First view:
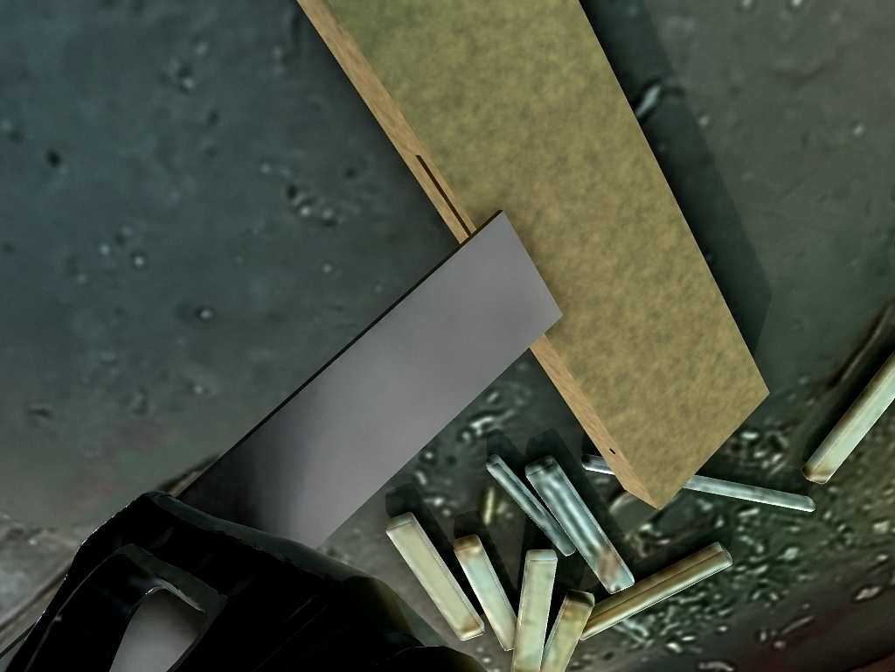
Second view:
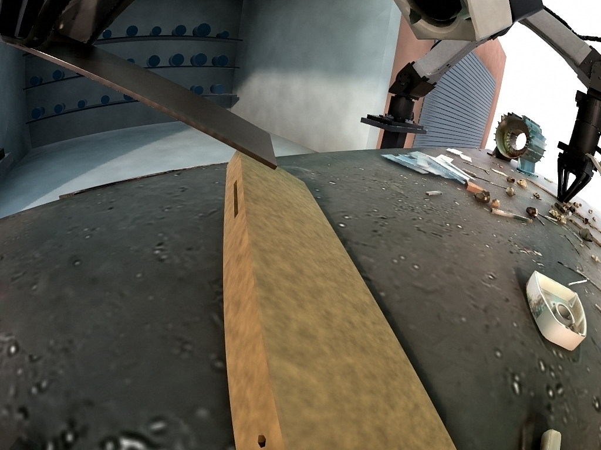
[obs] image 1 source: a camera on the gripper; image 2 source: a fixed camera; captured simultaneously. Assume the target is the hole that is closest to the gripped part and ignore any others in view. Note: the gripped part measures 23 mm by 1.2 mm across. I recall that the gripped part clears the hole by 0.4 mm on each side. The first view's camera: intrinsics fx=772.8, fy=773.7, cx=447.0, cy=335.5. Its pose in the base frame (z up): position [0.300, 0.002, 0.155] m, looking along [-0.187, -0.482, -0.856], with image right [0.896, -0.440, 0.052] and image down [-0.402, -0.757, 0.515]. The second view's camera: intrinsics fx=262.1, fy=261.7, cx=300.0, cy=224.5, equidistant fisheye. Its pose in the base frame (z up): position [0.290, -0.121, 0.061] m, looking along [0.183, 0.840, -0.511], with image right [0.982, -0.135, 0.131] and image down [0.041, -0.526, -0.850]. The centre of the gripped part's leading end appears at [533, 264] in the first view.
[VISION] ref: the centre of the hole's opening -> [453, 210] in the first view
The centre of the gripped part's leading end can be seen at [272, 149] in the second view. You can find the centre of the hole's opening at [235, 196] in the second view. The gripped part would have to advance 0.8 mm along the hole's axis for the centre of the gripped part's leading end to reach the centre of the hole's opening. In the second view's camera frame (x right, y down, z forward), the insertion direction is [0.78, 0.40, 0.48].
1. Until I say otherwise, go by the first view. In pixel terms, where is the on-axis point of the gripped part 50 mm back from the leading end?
[296, 481]
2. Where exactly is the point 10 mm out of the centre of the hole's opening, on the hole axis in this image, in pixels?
[412, 246]
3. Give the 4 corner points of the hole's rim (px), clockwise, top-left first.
[415, 155], [420, 155], [490, 262], [484, 260]
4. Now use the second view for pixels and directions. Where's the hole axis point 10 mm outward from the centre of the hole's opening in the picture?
[206, 181]
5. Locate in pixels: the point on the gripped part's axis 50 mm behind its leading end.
[101, 63]
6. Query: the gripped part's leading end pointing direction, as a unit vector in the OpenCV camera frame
[0.79, 0.38, 0.48]
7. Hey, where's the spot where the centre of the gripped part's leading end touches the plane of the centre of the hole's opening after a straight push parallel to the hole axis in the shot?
[274, 151]
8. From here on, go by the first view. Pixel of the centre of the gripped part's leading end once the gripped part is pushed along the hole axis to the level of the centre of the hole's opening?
[536, 261]
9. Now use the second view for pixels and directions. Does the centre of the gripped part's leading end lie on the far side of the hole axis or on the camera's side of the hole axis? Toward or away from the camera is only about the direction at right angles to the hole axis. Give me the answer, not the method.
Camera's side
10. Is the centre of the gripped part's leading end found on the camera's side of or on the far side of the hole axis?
Camera's side
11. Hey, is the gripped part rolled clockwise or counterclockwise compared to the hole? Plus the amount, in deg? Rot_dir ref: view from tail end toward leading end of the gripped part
Clockwise, 6 deg
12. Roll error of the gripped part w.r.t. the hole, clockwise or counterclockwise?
Clockwise
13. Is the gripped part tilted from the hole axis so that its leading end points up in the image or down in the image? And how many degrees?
Up, 2 deg
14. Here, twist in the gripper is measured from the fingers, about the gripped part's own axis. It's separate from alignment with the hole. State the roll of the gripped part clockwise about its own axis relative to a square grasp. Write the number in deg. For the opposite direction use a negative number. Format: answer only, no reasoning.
+5
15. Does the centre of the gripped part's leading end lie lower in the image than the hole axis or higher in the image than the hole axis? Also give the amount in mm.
Higher, 16 mm
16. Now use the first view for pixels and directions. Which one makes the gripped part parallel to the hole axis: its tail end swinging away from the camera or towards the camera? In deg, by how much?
Towards, 2 deg
